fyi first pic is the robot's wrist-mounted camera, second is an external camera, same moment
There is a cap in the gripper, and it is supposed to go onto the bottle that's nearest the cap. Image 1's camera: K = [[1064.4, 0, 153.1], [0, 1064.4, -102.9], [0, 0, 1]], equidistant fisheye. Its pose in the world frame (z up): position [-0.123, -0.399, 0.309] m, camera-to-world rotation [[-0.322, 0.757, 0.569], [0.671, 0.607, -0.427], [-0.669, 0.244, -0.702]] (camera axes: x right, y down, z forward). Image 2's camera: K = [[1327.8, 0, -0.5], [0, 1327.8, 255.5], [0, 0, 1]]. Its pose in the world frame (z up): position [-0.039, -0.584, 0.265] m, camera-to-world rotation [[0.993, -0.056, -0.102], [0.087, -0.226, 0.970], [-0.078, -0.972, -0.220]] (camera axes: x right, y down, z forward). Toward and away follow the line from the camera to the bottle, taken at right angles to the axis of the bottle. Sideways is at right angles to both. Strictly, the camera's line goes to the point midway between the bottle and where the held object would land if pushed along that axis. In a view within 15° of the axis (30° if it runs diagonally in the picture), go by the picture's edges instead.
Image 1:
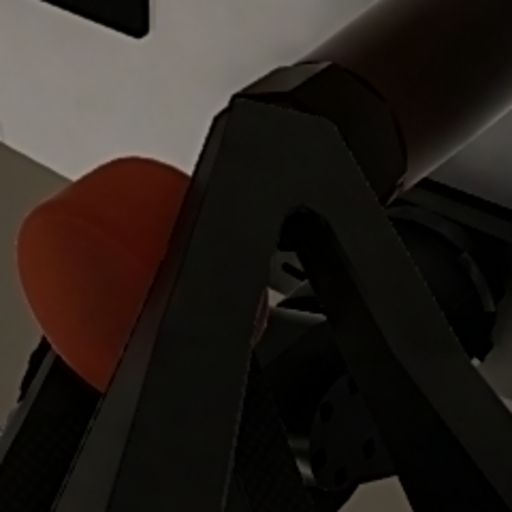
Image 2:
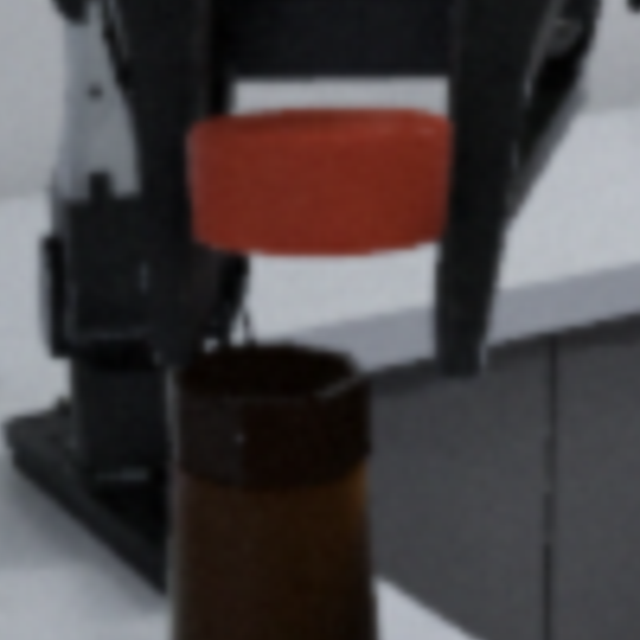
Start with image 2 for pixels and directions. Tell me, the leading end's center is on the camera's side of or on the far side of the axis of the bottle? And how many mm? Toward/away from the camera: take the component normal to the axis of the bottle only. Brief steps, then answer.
Image 2: leading end at (316, 235), bottle at (264, 370)
Image 1: leading end at (175, 257), bottle at (284, 174)
Let g be the gap along the axis, d the offset away from image 2's camera, and s the offset to the right in image 2
s ≈ 6.8 mm
In image 2 it looks 16.2 mm out along the axis: 0.95 g + 0.31 d - 0.01 s = 16.2
In image 1 it looks 0.6 mm across the axis (down is positive): 0.99 d + 0.13 s = 0.6
Solving: g = 17.2 mm, d = -0.3 mm
=> camera's side, 0.3 mm
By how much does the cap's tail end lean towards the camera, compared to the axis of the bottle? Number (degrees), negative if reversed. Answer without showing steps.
-2
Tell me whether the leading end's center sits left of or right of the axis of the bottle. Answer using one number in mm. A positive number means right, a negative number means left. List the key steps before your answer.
Leading end at (316, 235), bottle at (264, 370)
Gap along the axis ≈ 17.2 mm
Pushed straight on, it lands at (320, 370)
Its miss has a component of 55.6 px right
Scale that way ≈ 8.23 px/mm
Offset = 55.6 / 8.23 = 6.8 mm
=> 6.8
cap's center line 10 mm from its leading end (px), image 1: (121, 297)
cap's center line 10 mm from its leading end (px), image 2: (316, 152)
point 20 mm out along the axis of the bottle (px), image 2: (259, 213)
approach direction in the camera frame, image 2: [0.08, 0.97, 0.22]
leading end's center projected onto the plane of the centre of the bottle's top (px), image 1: (258, 198)
